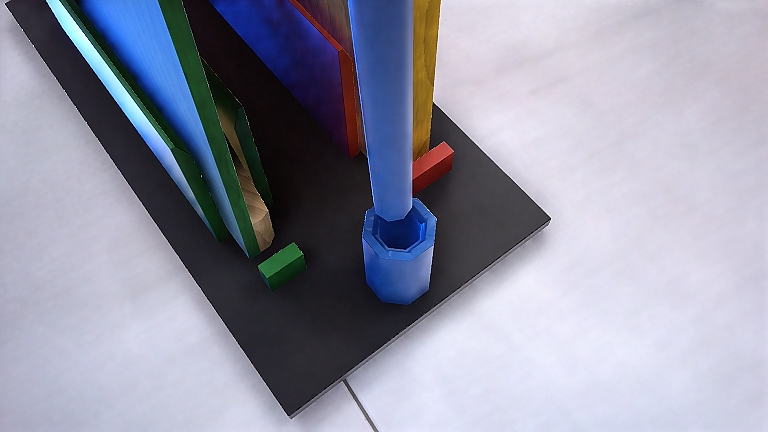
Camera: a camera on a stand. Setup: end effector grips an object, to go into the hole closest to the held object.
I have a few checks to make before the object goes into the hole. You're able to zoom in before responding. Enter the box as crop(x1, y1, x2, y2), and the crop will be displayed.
crop(300, 120, 470, 290)
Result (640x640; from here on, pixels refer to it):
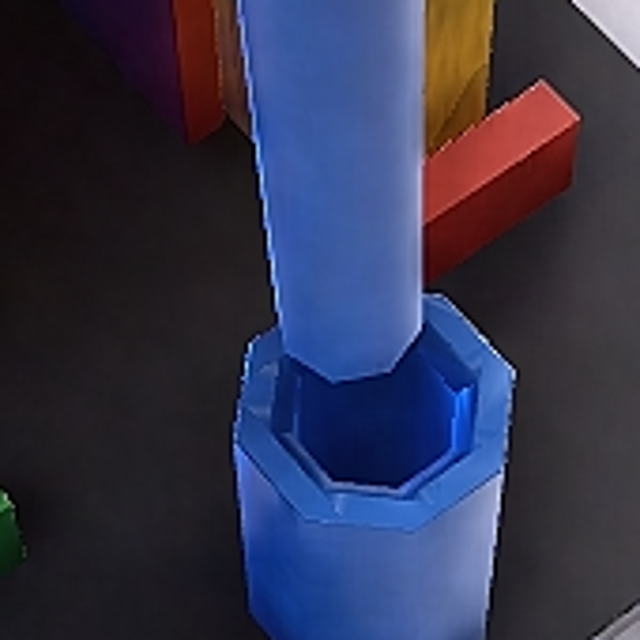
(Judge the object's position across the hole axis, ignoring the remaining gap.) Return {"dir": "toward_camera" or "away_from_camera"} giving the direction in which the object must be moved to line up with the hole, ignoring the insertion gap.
{"dir": "toward_camera"}
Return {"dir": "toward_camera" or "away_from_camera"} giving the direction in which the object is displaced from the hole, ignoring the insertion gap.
{"dir": "away_from_camera"}
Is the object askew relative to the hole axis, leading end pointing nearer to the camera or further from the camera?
Further
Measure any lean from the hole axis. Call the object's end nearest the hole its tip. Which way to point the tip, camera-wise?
Toward the camera.
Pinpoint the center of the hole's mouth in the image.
(374, 404)
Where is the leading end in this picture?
(349, 332)
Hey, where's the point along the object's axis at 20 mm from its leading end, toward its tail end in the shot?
(341, 201)
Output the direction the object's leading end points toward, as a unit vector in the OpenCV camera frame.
[0.04, 0.37, 0.93]
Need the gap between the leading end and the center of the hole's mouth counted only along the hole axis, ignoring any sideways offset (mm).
3.6 mm
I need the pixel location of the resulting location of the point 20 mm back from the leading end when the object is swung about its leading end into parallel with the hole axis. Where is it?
(349, 168)
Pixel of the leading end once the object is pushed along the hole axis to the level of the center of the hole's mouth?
(350, 358)
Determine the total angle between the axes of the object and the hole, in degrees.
6 deg
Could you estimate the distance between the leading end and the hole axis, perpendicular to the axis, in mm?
3.9 mm
